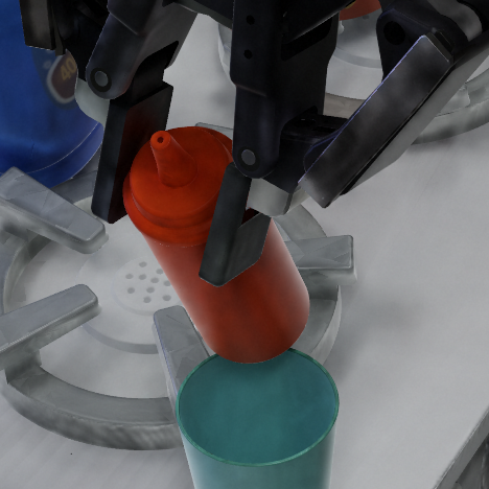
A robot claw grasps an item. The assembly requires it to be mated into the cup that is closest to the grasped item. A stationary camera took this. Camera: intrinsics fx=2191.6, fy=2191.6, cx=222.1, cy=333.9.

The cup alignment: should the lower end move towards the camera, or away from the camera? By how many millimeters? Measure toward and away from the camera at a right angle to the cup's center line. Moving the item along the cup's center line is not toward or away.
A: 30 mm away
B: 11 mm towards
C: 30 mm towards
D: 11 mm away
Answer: C

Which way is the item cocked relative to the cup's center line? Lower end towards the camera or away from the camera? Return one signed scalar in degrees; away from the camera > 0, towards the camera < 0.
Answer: +19

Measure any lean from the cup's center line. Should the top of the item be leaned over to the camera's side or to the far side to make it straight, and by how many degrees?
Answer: To the far side, 19 degrees.

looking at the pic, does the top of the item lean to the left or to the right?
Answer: left

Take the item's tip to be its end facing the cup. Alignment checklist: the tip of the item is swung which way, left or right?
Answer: right
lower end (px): (254, 311)
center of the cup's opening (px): (257, 403)
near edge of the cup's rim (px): (261, 463)
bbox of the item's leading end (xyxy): [198, 259, 310, 365]
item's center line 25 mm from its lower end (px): (235, 277)
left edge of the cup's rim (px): (178, 408)
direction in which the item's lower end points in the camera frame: [0.23, 0.39, 0.89]
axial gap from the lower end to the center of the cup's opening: 8 mm
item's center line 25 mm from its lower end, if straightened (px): (249, 253)
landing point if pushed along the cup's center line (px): (255, 330)
